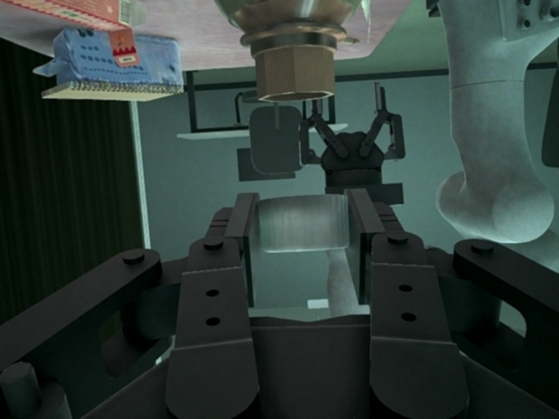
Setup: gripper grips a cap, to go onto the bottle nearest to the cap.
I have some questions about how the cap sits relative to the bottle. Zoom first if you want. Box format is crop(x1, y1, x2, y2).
crop(180, 40, 450, 310)
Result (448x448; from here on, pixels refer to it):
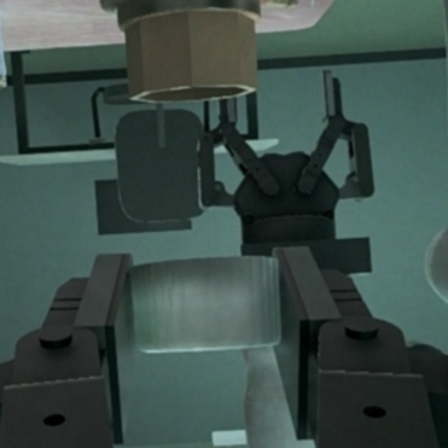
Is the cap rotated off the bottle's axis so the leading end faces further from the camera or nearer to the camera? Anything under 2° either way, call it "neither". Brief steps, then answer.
If it were straight, the cap would be seen about 95° from end-on
It's seen about 86° from end-on
Its tail end leans 95 - 86 = 9° nearer to the camera, so its leading end points further from the camera
Final answer: Further
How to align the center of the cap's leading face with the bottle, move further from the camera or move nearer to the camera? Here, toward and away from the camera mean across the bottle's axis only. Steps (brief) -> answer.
Leading end at (204, 263), bottle at (193, 94)
Gap along the axis ≈ 31.7 mm
Pushed straight on, it lands at (195, 97)
Its miss has a component of 3.1 px further from the camera
Scale that way ≈ 0.63 px/mm
Offset = 3.1 / 0.63 = 4.9 mm
Final answer: Nearer
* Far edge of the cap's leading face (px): (204, 268)
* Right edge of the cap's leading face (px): (278, 259)
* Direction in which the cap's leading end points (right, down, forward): [-0.05, -1.00, 0.06]
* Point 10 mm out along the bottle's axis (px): (196, 149)
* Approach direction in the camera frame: [-0.06, -0.99, -0.11]
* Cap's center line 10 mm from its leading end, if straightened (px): (207, 314)
